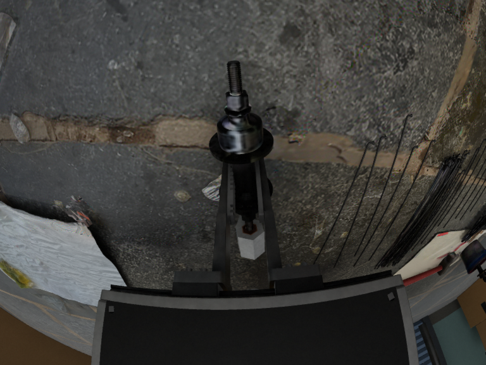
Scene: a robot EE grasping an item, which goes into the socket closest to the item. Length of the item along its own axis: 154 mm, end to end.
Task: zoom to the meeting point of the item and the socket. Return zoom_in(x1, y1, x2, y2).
zoom_in(200, 190, 300, 290)
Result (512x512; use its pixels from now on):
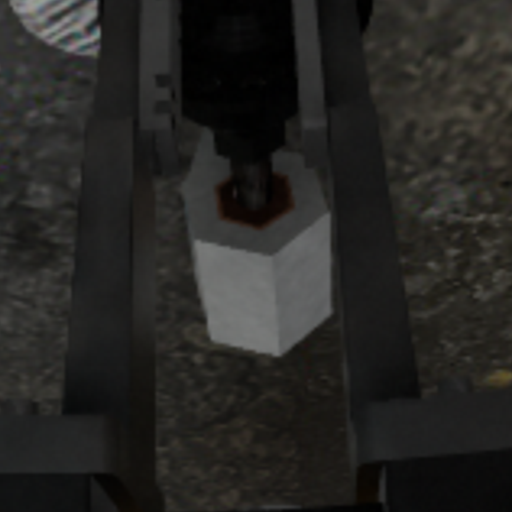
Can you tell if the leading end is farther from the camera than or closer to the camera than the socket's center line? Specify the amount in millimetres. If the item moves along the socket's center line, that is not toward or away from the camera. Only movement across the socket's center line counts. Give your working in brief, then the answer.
Leading end at (254,195), socket at (254,197)
Gap along the axis ≈ 6.7 mm
Pushed straight in, it lands at (256,217)
Its miss has a component of 20.3 px closer to the camera
Scale that way ≈ 3.97 px/mm
Offset = 20.3 / 3.97 = 5.1 mm
Answer: 5.1 mm closer
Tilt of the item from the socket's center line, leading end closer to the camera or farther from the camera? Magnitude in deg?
6° farther
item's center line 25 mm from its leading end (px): (246,114)
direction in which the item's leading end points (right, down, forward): [0.08, 0.71, 0.70]
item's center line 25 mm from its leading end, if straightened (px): (245,104)
